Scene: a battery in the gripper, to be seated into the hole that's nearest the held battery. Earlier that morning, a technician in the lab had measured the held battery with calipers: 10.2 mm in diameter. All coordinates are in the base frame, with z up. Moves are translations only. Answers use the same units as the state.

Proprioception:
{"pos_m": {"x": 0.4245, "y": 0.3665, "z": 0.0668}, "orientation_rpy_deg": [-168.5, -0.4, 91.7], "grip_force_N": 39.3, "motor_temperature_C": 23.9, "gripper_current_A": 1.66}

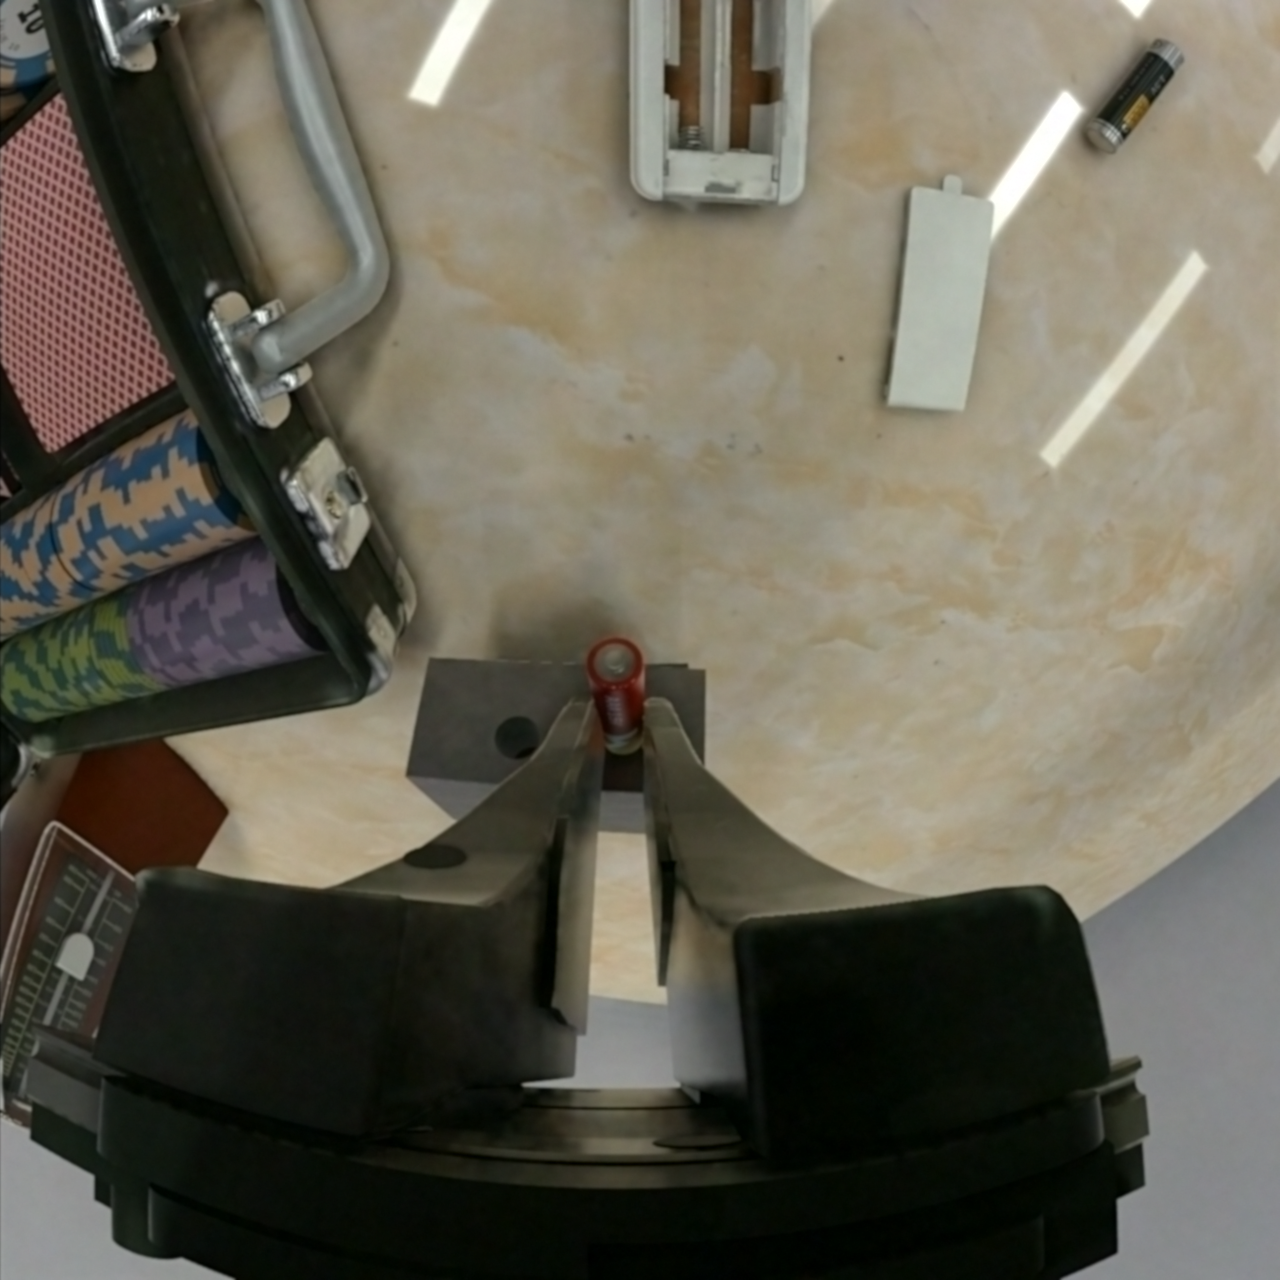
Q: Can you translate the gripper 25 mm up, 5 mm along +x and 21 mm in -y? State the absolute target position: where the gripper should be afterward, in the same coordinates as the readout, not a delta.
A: {"x": 0.4295, "y": 0.3455, "z": 0.0918}
